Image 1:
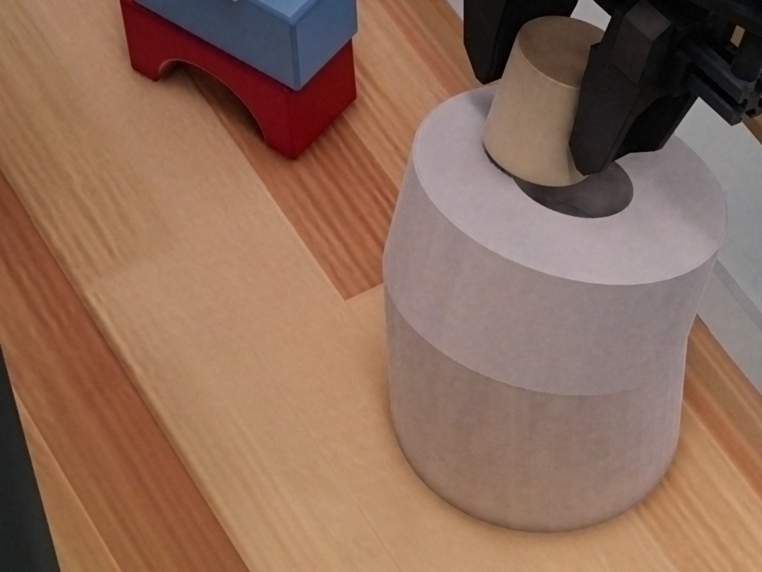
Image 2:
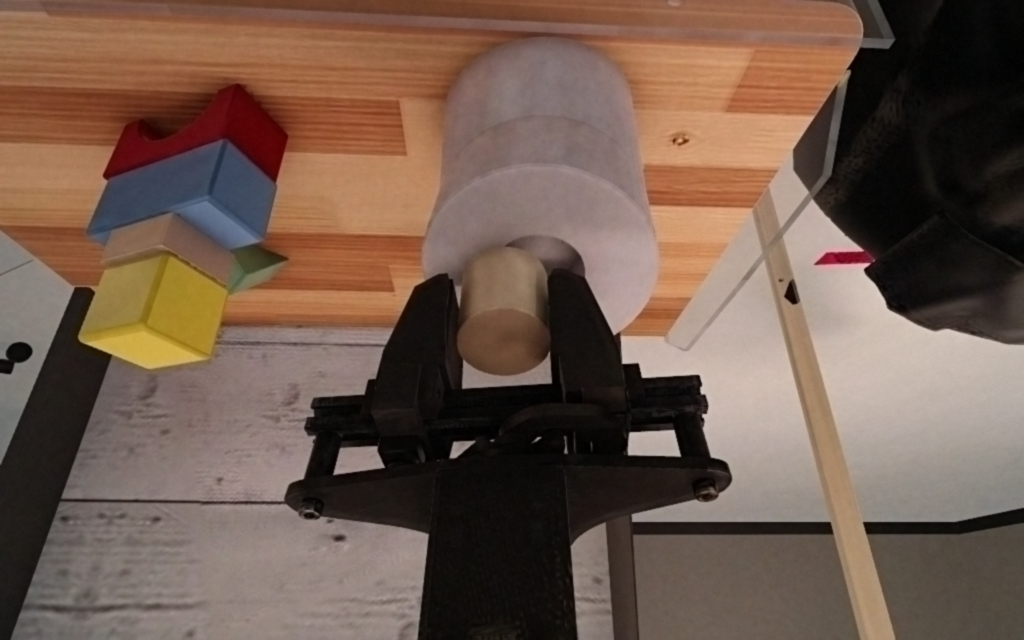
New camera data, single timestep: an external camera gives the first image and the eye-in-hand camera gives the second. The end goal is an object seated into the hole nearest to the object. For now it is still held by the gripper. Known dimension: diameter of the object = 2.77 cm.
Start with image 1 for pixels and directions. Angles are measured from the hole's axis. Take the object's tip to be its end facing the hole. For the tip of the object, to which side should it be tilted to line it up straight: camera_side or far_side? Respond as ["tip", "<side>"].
["tip", "camera_side"]
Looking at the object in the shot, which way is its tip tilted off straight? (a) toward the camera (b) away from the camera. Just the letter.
b
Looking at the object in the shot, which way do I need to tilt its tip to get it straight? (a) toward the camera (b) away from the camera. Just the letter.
a
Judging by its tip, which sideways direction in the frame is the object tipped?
Left
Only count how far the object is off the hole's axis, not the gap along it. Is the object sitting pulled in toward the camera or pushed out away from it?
Pushed out away from the camera, 5.5 mm.
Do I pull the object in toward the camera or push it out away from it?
Pull it in toward the camera, 5.5 mm.
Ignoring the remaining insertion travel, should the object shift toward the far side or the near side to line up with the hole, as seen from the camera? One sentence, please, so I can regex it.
It should shift toward the near side.
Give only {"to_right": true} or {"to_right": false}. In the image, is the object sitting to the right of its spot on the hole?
{"to_right": false}
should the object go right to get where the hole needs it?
yes
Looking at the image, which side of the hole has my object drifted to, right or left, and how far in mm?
Left, 9.7 mm
